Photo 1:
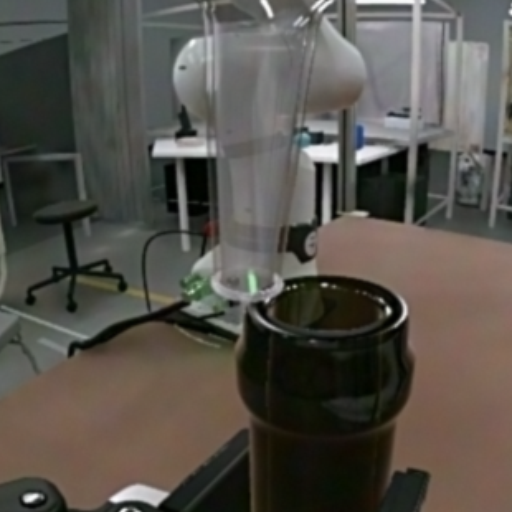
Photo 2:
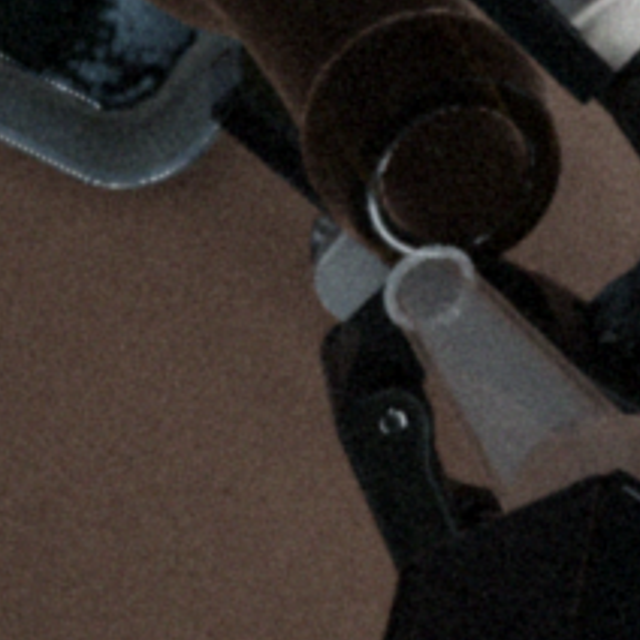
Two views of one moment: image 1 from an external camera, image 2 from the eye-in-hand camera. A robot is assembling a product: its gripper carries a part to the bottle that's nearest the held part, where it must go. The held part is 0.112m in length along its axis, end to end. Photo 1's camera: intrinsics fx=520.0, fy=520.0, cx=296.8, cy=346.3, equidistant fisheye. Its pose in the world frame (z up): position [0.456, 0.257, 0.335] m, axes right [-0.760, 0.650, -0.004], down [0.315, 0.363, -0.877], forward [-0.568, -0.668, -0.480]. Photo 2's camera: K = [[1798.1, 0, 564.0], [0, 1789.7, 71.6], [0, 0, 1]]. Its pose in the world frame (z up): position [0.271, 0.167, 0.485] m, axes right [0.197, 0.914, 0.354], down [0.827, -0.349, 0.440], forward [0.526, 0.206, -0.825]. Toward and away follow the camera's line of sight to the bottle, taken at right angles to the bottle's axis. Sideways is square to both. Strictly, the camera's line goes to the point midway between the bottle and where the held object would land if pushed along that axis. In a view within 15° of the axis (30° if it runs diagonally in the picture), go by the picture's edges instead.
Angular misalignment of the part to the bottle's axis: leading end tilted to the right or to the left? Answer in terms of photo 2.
Left

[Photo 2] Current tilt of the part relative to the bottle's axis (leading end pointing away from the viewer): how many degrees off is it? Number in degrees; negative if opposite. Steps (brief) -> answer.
If it were straight, the part would be seen about 38° from end-on
It's seen about 37° from end-on
Its back end leans 38 - 37 = 1° toward the viewer, so its leading end points away from the viewer
Answer: +1

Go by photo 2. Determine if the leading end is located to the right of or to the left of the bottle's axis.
Left

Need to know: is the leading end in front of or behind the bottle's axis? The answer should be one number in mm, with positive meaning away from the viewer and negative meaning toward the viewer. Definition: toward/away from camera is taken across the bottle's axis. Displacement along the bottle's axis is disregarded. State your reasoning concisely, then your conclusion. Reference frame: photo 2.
Photo 2: leading end at (427, 285), bottle at (459, 180)
Photo 1: leading end at (247, 287), bottle at (326, 304)
Let g be the gap along the axis, d the offset away from photo 2's camera, and s the offset to the right in photo 2
s ≈ -10.1 mm
In photo 2 it looks 9.3 mm out along the axis: 0.58 g + 0.82 d + 0.03 s = 9.3
In photo 1 it looks 2.6 mm out along the axis: 0.91 g - 0.33 d - 0.23 s = 2.6
Solving: g = 3.6 mm, d = 9.1 mm
Answer: +9.1

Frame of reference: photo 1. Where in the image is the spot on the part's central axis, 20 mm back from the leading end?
(251, 171)

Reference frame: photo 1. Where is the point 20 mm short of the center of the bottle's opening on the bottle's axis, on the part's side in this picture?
(328, 190)

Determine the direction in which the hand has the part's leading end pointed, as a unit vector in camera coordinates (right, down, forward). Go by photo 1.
[-0.08, 0.85, 0.52]

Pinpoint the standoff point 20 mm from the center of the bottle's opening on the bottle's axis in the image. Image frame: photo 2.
(511, 263)

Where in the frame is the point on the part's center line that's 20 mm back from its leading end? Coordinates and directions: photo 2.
(490, 366)

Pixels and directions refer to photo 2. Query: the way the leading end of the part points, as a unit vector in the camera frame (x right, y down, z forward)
[-0.43, -0.38, 0.82]

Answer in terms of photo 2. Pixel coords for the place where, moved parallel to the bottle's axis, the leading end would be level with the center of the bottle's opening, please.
(419, 270)

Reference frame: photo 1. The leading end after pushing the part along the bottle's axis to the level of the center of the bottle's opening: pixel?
(248, 306)

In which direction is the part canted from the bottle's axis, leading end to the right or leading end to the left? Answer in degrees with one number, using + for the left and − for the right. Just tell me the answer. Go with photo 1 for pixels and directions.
+5
